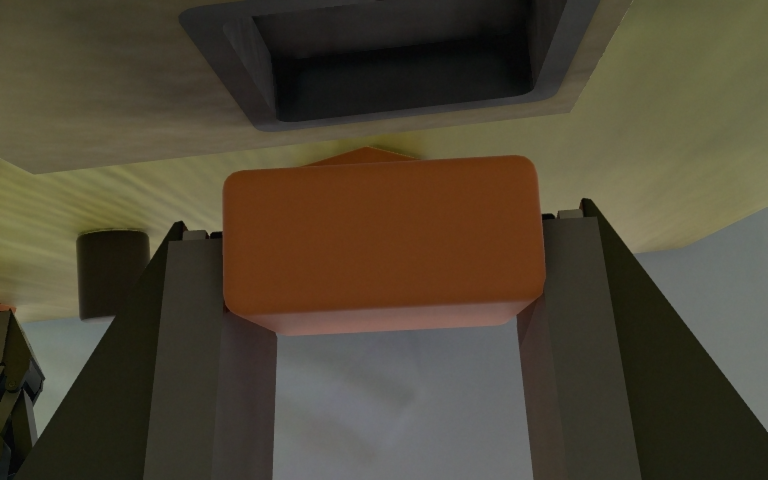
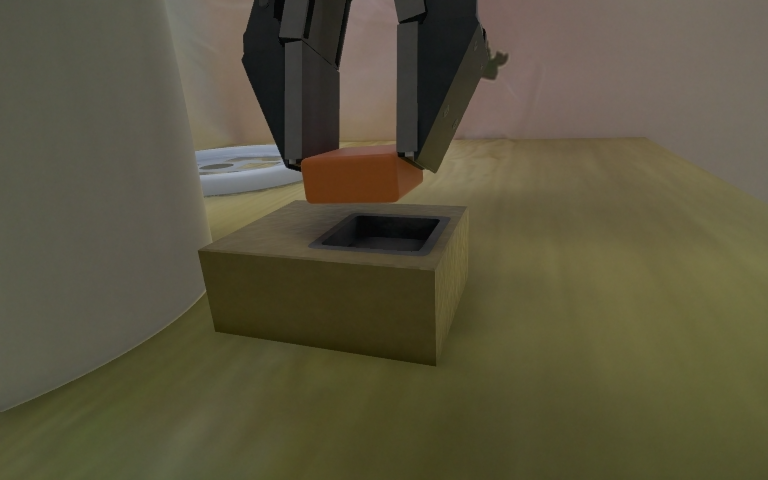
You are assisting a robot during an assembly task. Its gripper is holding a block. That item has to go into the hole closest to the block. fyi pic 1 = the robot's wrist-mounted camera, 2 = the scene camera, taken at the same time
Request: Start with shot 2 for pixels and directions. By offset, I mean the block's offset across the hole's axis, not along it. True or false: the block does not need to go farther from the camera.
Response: False

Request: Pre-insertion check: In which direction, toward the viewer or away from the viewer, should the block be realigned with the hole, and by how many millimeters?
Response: Away from the viewer, 1.9 mm

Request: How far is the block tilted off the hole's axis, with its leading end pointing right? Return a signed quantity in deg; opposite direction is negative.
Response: 2

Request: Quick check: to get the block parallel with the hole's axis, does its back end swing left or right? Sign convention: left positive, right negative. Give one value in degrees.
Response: -2

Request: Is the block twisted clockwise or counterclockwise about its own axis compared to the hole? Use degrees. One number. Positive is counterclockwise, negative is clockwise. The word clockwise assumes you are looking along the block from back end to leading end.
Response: -1

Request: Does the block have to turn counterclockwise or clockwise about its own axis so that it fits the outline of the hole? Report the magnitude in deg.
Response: Counterclockwise, 1 deg

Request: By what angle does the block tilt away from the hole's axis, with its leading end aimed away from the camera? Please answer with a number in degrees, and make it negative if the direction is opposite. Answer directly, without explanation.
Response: -3

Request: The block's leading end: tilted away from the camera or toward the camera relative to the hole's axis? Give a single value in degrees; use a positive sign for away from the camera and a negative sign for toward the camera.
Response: -3

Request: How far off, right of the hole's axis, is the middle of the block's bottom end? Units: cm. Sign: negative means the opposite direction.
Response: -0.46

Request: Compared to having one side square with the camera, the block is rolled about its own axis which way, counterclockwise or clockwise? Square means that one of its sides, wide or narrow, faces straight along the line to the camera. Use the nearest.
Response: Clockwise

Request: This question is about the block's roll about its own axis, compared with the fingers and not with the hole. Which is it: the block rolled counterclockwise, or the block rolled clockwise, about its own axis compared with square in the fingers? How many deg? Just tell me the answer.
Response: Clockwise, 1 deg
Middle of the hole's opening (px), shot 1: (400, 63)
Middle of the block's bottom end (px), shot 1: (383, 194)
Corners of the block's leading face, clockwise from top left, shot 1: (218, 166), (537, 148), (504, 215), (272, 228)
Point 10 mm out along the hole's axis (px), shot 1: (410, 149)
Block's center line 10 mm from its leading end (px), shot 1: (387, 281)
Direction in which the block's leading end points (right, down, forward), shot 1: [-0.05, -0.98, 0.18]
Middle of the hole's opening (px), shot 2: (384, 231)
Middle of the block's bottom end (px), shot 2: (368, 194)
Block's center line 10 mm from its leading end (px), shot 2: (364, 164)
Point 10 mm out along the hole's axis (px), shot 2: (382, 203)
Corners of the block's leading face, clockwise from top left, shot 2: (304, 205), (345, 186), (424, 183), (397, 204)
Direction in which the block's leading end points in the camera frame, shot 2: [0.10, 0.95, 0.30]
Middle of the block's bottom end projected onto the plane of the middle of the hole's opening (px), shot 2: (370, 233)
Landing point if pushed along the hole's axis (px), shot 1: (371, 77)

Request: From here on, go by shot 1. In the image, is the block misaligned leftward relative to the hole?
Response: Yes

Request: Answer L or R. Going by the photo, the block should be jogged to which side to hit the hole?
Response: R
